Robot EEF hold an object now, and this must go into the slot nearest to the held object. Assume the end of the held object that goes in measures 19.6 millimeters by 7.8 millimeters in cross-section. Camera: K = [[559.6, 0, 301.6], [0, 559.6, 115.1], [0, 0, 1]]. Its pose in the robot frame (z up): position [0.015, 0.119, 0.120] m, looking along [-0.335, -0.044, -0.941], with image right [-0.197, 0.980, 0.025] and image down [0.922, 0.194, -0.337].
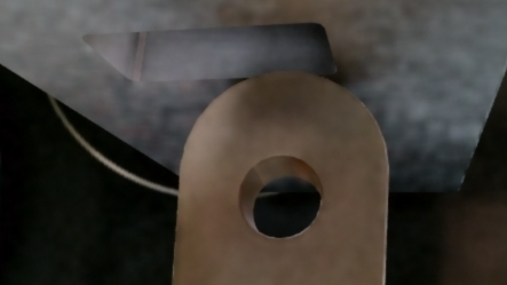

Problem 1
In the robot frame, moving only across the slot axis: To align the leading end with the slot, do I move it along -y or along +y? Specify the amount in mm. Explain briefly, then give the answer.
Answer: Move right ≈ -7.8 mm, along [-0.16, 0.98, -0.09]
Move to the far side ≈ -4.1 mm, along [0.01, -0.08, -1.00]
y: -7.8 × 0.98 + -4.1 × -0.08 = -7.3 mm
Answer: 7.3 mm -y
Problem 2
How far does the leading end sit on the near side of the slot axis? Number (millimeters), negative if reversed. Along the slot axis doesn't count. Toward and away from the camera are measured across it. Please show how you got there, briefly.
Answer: Leading end at (291, 84), slot at (214, 55)
Gap along the axis ≈ 0.6 mm
Pushed straight in, it lands at (291, 78)
Its miss has a component of 16.7 px to the far side
Scale that way ≈ 4.09 px/mm
Offset = 16.7 / 4.09 = 4.1 mm
Answer: -4.1
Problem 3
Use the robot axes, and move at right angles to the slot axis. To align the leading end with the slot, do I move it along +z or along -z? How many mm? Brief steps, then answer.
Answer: Move right ≈ -7.8 mm, along [-0.16, 0.98, -0.09]
Move to the far side ≈ -4.1 mm, along [0.01, -0.08, -1.00]
z: -7.8 × -0.09 + -4.1 × -1.0 = 4.8 mm
Answer: 4.8 mm +z
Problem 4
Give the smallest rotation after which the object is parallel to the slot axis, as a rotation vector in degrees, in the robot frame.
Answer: [0, 1, 0]
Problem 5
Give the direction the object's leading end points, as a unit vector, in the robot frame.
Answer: [-0.99, -0.16, -0.02]
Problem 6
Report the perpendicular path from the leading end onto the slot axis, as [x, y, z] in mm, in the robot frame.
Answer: [1.2, -7.4, 4.7]
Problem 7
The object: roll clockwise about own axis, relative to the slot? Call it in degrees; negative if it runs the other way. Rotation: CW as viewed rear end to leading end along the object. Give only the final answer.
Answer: +5
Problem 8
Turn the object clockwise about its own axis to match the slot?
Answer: No
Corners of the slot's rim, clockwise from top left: (76, 35), (323, 21), (338, 74), (131, 82)
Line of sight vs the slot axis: 65°
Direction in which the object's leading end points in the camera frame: [0.04, -0.93, 0.35]
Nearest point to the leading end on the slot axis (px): (214, 61)
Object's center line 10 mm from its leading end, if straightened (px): (286, 177)
